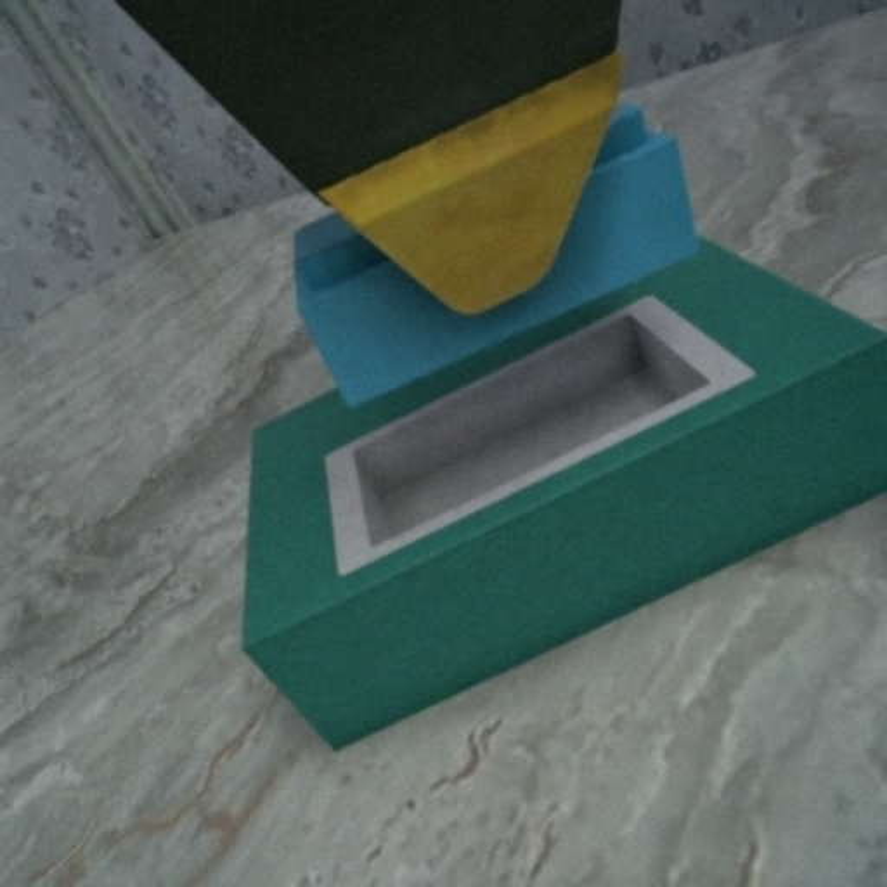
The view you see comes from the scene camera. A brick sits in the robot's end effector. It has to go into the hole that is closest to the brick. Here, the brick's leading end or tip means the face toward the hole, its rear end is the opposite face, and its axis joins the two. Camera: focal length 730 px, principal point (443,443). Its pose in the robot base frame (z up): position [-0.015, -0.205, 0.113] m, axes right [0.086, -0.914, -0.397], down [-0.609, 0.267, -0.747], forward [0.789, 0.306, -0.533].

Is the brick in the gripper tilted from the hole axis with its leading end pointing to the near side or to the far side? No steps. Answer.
Near side
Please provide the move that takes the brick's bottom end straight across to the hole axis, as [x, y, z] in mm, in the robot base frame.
[-4.9, 5.7, 0.0]
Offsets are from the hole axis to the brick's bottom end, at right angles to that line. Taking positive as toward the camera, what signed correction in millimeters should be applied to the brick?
+3.5 mm
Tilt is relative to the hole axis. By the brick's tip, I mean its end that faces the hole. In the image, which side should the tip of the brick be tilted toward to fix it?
Right
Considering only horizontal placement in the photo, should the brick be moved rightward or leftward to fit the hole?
It should be moved leftward.
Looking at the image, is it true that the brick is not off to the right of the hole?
No
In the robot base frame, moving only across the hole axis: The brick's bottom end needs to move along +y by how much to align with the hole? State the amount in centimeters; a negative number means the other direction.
0.57
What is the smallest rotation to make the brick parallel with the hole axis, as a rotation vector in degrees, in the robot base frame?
[-2, -4, 0]
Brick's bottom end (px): (500,304)
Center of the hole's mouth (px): (511,420)
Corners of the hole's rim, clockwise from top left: (352,450), (629,313), (712,382), (370,548)
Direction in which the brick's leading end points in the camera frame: [0.36, 0.80, 0.48]
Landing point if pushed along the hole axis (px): (539,398)
